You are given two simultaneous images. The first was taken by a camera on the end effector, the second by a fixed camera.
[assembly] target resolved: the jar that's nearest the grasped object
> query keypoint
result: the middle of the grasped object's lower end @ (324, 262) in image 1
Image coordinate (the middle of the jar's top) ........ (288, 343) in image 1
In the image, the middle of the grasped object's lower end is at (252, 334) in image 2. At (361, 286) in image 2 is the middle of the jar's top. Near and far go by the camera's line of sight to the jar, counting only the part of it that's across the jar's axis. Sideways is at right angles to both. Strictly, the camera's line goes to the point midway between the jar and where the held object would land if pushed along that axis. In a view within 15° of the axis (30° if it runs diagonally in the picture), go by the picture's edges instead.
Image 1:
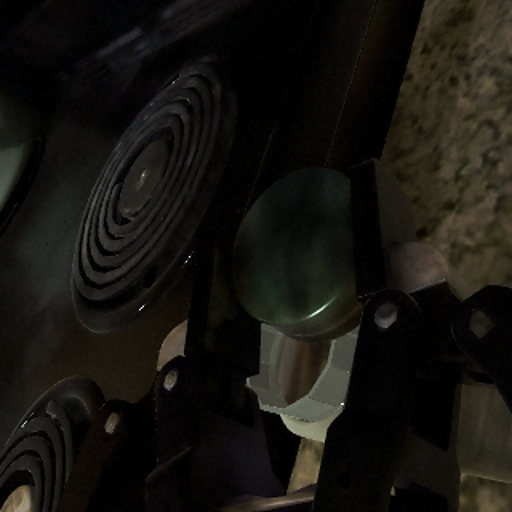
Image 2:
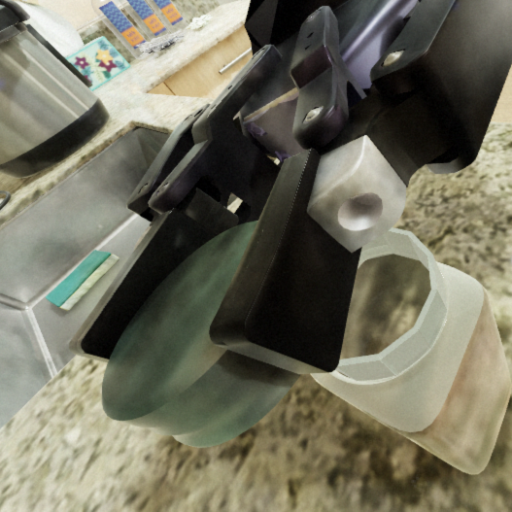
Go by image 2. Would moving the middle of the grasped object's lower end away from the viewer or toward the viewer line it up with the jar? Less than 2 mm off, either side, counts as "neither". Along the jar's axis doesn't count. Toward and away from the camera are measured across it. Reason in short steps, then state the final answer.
Image 2: leading end at (252, 334), jar at (361, 286)
Image 1: leading end at (324, 262), jar at (288, 343)
Let g be the gap along the axis, d the offset away from image 2's camera, and s the offset downward in image 2
s ≈ 24.5 mm
In image 2 it looks 7.4 mm out along the axis: 0.62 g + 0.76 d - 0.18 s = 7.4
In image 1 it looks -2.3 mm out along the axis: 0.77 g - 0.64 d - 0.03 s = -2.3
Solving: g = 6.5 mm, d = 10.2 mm
Answer: Toward

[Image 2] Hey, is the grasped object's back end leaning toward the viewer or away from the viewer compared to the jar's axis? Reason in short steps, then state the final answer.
Leading end at (252, 334)
10 mm back along its center line: (217, 312)
If it were straight, that would be at (222, 316)
The difference has a component of 6.1 px away from the viewer
At about 3.02 px/mm, that's 6.1 / 3.02 = 2.0 mm
Its back end leans asin(2.0 / 10) = 12° that way, so its leading end points toward the viewer
Answer: Away

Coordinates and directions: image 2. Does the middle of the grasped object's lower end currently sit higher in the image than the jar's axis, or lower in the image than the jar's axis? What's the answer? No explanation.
Lower
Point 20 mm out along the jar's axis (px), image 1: (234, 324)
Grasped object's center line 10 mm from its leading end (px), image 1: (304, 249)
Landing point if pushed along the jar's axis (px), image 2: (268, 344)
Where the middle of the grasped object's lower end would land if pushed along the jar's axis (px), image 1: (340, 270)

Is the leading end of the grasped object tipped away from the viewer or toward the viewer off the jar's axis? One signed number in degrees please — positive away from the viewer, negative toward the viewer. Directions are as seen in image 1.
11
